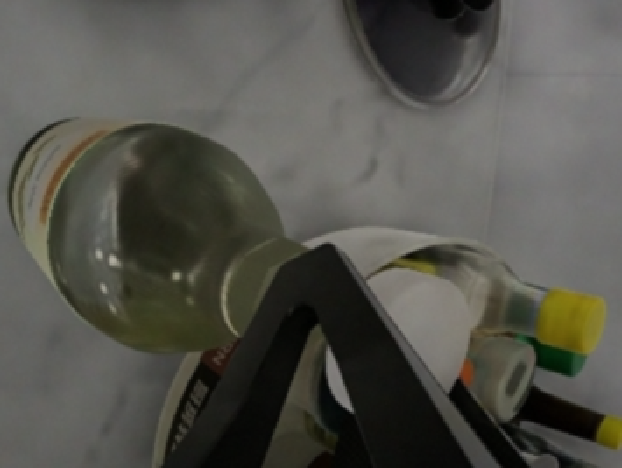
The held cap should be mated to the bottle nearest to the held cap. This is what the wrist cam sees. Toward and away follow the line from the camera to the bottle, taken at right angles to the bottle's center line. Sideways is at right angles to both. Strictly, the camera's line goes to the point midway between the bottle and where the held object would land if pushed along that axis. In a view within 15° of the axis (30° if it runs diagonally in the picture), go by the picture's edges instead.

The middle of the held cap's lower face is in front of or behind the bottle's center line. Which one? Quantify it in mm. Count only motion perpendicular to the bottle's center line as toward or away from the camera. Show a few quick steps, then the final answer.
Leading end at [381, 340], bottle at [296, 302]
Gap along the axis ≈ 19.3 mm
Pushed straight on, it lands at [320, 314]
Its miss has a component of 26.3 px away from the viewer
Scale that way ≈ 3.29 px/mm
Offset = 26.3 / 3.29 = 8.0 mm
Final answer: behind, 8.0 mm
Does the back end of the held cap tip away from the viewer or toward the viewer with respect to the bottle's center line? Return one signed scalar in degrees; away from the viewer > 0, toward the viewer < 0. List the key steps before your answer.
If it were straight, the held cap would be seen about 51° from end-on
It's seen about 51° from end-on
Its back end leans 51 - 51 = 0°
Final answer: 0
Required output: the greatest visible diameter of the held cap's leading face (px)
151 px
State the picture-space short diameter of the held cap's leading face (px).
96 px
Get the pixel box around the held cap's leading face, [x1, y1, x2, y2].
[322, 266, 430, 410]
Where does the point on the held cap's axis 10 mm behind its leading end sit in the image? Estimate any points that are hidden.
[418, 355]
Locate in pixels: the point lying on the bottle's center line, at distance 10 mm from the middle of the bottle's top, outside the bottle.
[326, 315]
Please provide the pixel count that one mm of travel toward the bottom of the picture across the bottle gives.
4.5
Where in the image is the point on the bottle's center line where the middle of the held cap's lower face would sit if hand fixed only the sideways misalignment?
[357, 329]
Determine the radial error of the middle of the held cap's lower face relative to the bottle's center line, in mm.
8.0 mm
